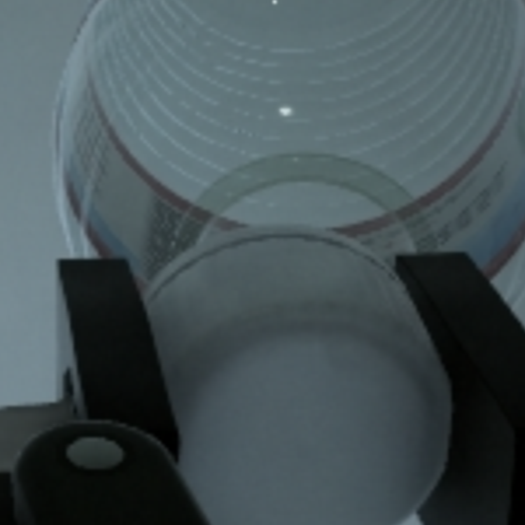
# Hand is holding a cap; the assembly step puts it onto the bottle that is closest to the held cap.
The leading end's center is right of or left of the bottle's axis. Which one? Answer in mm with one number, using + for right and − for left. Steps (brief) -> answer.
Leading end at (268, 357), bottle at (304, 282)
Gap along the axis ≈ 25.0 mm
Pushed straight on, it lands at (271, 242)
Its miss has a component of 32.8 px left
Scale that way ≈ 9.39 px/mm
Offset = 32.8 / 9.39 = 3.5 mm
=> -3.5
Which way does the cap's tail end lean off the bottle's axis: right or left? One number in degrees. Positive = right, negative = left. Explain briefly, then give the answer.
Leading end at (268, 357)
10 mm back along its center line: (287, 411)
If it were straight, that would be at (267, 412)
The difference has a component of 19.9 px right
At about 11.3 px/mm, that's 19.9 / 11.3 = 1.8 mm
Its tail end leans asin(1.8 / 10) = 10° that way, so its leading end points left
=> 10
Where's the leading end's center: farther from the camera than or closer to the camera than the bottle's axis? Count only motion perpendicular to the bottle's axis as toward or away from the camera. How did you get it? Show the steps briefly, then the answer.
Leading end at (268, 357), bottle at (304, 282)
Gap along the axis ≈ 25.0 mm
Pushed straight on, it lands at (271, 242)
Its miss has a component of 39.1 px closer to the camera
Scale that way ≈ 8.21 px/mm
Offset = 39.1 / 8.21 = 4.8 mm
=> Closer
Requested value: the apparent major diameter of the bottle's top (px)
279 px
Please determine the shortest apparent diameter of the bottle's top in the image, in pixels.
239 px
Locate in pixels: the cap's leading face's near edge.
(268, 222)
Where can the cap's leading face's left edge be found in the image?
(119, 367)
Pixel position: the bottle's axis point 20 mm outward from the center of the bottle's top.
(305, 374)
